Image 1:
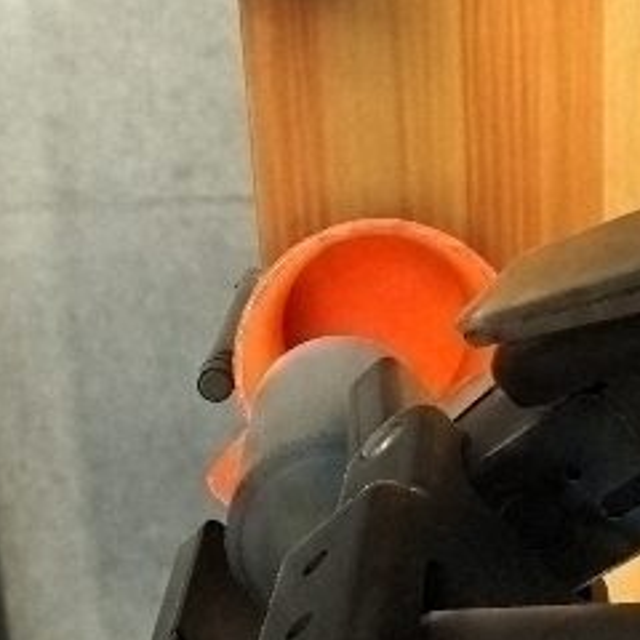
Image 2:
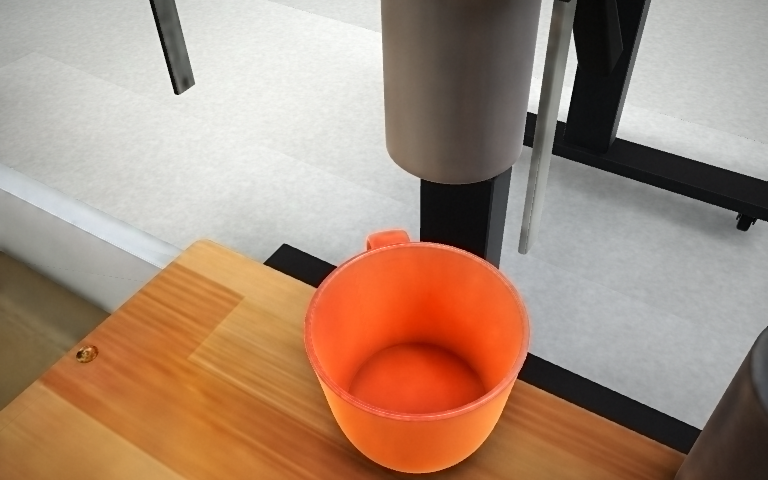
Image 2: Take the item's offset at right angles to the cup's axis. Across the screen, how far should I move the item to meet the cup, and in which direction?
7.6 mm to the left
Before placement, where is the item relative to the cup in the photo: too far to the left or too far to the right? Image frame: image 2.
It's too far to the right.
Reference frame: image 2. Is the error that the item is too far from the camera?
Yes
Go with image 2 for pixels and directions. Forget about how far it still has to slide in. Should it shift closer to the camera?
Yes
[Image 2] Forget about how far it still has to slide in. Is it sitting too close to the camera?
No
